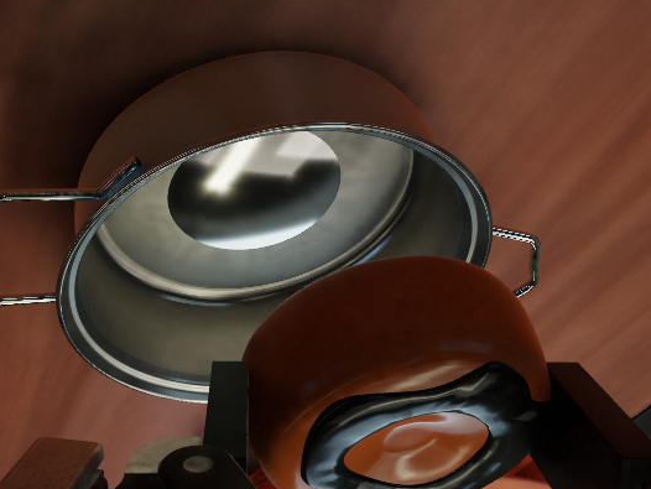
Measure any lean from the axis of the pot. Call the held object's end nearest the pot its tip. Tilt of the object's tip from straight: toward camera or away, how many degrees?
Away, 4°
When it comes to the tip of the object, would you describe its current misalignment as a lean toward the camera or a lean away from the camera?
Away
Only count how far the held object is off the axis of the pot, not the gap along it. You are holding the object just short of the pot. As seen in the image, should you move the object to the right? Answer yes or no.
No
